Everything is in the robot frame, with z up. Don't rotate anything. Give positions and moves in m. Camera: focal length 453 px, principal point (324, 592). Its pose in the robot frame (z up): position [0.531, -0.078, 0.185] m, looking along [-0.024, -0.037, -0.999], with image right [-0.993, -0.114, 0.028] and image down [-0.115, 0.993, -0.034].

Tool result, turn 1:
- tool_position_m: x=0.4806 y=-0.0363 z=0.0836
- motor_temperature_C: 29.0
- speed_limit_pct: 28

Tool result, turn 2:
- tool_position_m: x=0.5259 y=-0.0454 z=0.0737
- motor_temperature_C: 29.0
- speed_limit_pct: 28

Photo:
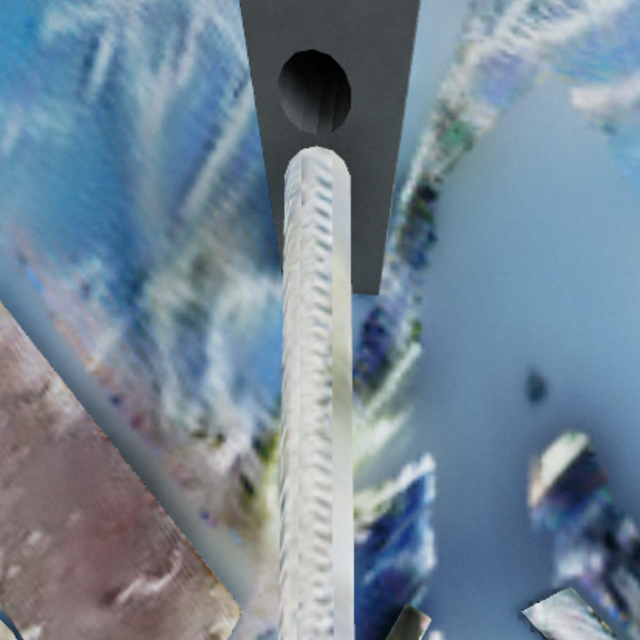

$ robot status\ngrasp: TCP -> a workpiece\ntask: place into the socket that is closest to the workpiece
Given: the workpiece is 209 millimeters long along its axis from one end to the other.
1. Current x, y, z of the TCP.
x=0.5259 y=-0.0454 z=0.0737
